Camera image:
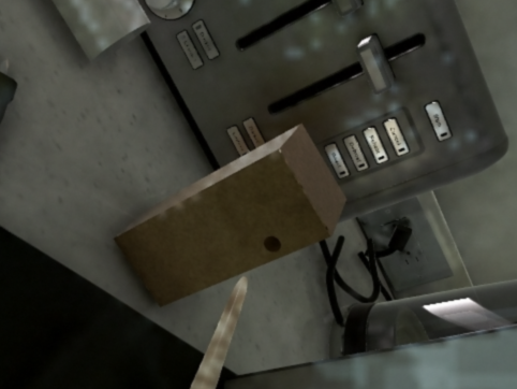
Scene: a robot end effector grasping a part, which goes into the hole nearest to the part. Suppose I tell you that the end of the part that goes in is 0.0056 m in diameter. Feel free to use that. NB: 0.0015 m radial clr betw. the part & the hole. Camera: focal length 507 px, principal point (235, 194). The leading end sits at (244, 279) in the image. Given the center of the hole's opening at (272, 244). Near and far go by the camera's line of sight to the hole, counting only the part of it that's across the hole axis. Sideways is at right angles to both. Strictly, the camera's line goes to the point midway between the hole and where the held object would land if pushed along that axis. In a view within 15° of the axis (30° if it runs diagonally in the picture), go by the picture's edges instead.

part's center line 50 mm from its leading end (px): (226, 325)
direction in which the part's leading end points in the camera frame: [0.13, -0.15, 0.98]
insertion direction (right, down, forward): [0.34, -0.38, 0.86]
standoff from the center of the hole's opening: 3.00 cm
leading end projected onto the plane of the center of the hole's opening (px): (264, 246)
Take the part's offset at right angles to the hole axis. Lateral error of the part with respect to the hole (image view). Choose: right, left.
Left
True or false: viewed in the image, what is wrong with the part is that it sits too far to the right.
False
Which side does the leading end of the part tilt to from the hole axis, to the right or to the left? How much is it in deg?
left, 4°
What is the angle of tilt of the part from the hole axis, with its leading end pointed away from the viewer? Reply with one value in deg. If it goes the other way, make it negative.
+19
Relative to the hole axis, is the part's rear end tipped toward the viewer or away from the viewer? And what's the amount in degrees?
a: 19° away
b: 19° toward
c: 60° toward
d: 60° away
b
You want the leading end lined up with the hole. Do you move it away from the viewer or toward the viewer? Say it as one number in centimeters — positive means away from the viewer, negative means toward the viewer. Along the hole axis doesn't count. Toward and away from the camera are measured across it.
-0.35
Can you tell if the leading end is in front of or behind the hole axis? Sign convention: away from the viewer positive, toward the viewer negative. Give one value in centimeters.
+0.35
